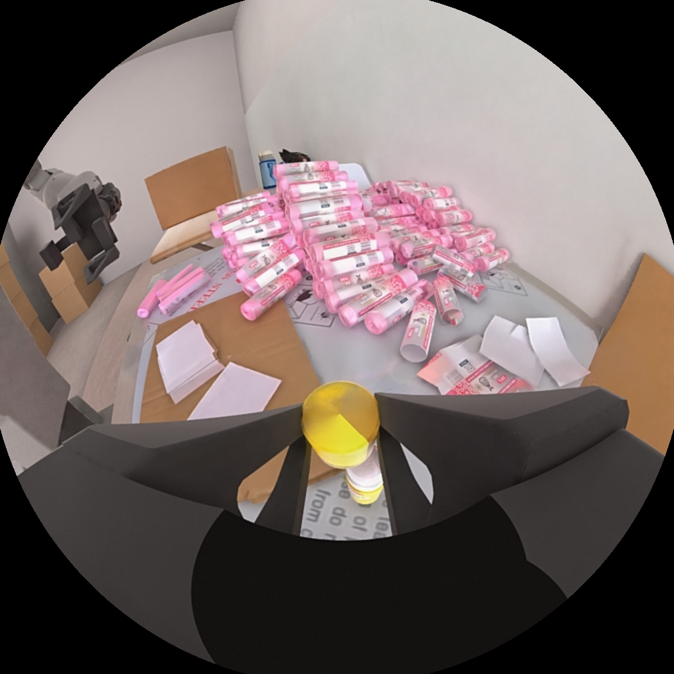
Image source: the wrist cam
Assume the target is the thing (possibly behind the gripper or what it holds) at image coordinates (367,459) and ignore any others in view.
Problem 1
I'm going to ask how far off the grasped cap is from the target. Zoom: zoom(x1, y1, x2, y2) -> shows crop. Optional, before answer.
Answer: zoom(280, 380, 400, 500)
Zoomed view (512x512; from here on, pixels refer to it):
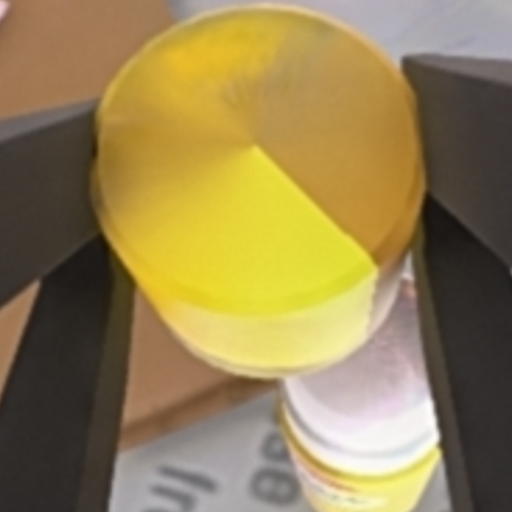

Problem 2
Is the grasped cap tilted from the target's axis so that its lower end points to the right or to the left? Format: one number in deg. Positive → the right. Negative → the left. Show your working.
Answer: Lower end at (273, 253)
20 mm back along its center line: (262, 186)
If it were straight, that would be at (255, 167)
The difference has a component of 5.0 px to the right
At about 12.18 px/mm, that's 5.0 / 12.18 = 0.4 mm
Its upper end leans asin(0.4 / 20) = 1° that way, so its lower end points to the left
So: -1

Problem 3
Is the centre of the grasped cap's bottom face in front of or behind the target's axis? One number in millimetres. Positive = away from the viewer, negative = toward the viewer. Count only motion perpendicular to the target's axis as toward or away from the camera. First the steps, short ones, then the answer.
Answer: Lower end at (273, 253), target at (371, 340)
Gap along the axis ≈ 15.1 mm
Pushed straight on, it lands at (283, 300)
Its miss has a component of 48.3 px away from the viewer
Scale that way ≈ 8.31 px/mm
Offset = 48.3 / 8.31 = 5.8 mm
So: 5.8

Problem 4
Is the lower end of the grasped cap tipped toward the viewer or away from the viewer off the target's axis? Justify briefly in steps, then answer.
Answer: If it were straight, the grasped cap would be seen about 22° from end-on
It's seen about 16° from end-on
Its upper end leans 22 - 16 = 6° toward the viewer, so its lower end points away from the viewer
So: Away

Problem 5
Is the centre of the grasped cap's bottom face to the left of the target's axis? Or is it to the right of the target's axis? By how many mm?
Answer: 9.3 mm left

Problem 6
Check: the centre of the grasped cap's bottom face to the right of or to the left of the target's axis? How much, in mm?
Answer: 9.3 mm left
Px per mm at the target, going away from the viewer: 8.4
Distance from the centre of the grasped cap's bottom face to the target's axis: 11.0 mm
